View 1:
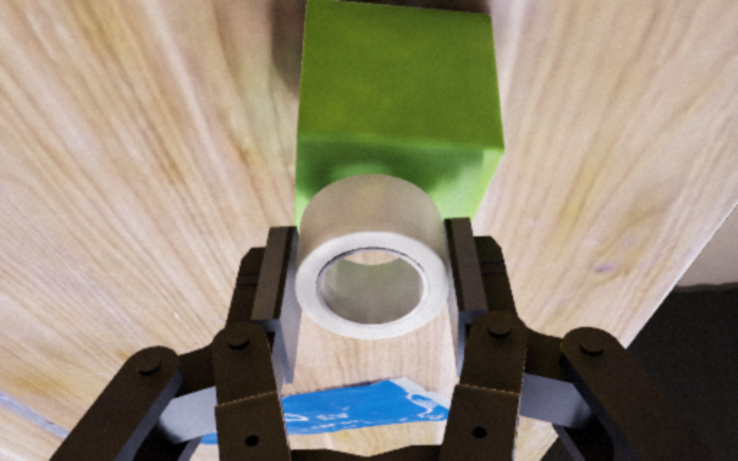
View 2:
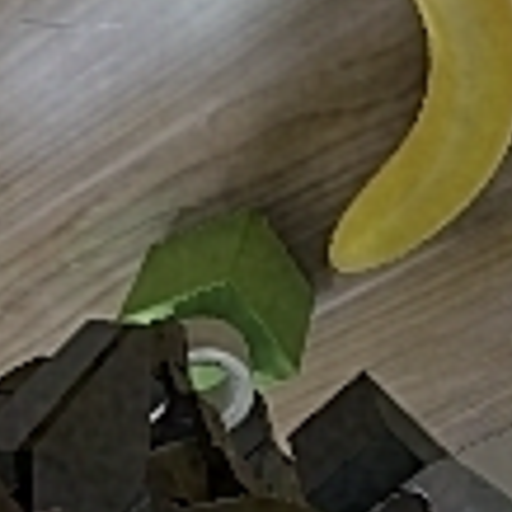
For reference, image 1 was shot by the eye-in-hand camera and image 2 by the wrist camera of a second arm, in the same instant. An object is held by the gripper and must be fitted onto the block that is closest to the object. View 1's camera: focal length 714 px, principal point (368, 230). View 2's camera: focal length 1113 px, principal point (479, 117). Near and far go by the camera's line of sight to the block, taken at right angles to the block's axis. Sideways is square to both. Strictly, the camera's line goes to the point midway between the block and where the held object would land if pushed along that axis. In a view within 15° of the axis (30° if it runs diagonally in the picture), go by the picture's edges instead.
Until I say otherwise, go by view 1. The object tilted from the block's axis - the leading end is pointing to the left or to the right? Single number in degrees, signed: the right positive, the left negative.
-1
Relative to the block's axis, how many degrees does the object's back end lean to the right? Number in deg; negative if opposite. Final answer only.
1
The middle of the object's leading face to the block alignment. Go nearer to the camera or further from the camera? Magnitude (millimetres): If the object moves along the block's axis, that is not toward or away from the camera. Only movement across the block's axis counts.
2.6 mm further
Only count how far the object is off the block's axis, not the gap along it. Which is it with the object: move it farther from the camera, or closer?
Move it farther from the camera, 2.6 mm.
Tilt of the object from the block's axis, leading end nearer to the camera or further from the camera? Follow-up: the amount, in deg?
20 degrees further
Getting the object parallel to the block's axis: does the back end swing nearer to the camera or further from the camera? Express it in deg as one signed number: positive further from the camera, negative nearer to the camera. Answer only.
20
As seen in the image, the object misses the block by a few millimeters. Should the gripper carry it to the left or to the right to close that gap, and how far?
To the right, 5.1 mm
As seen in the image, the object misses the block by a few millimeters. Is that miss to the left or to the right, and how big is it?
To the left, 5.1 mm
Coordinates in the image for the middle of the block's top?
(389, 199)
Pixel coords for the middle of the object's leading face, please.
(371, 230)
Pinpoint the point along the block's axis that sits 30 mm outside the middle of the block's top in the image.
(389, 294)
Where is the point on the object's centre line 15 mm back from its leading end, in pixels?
(371, 267)
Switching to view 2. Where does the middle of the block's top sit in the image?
(207, 351)
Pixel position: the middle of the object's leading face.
(197, 361)
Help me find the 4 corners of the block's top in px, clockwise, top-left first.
(112, 323), (228, 281), (299, 377), (187, 415)
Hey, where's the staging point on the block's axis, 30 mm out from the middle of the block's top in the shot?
(188, 406)
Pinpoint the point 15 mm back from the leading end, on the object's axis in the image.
(199, 383)
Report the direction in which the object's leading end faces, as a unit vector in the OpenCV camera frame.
[-0.27, -0.36, 0.89]
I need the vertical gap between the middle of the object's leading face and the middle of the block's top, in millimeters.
11.7
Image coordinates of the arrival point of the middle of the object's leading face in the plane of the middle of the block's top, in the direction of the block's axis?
(204, 340)
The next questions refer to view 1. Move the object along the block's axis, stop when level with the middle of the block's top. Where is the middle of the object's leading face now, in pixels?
(371, 194)
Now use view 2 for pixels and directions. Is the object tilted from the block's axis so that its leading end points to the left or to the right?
Left
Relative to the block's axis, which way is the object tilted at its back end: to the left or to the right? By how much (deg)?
13 degrees right
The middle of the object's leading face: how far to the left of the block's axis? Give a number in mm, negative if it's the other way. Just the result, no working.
2.5
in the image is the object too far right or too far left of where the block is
too far left
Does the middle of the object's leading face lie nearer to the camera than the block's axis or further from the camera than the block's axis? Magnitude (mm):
5.2 mm nearer
